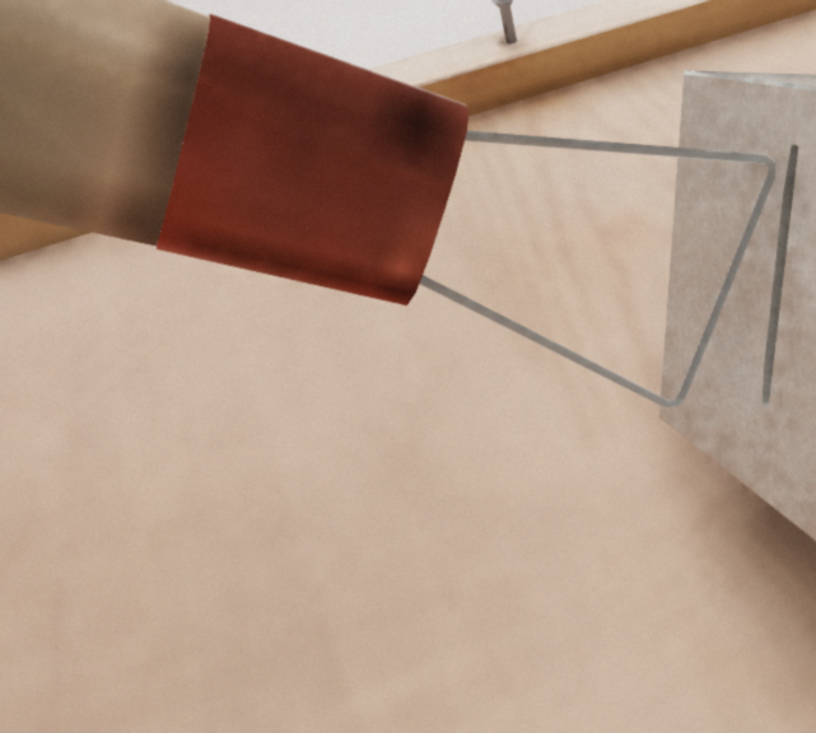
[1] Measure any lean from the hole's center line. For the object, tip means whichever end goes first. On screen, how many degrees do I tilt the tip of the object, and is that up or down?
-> 17°, up

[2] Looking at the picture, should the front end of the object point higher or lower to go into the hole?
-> higher

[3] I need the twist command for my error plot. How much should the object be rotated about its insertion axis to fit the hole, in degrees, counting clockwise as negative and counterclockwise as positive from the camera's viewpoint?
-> 3°

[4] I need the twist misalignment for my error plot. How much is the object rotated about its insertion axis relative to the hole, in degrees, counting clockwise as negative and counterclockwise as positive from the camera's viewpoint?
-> -3°

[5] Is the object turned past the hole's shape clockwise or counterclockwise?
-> clockwise

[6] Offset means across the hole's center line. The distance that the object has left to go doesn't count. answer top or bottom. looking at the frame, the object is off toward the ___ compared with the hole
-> bottom

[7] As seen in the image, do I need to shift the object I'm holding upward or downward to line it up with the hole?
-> upward

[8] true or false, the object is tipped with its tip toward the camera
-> false

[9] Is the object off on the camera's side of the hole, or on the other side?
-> the other side
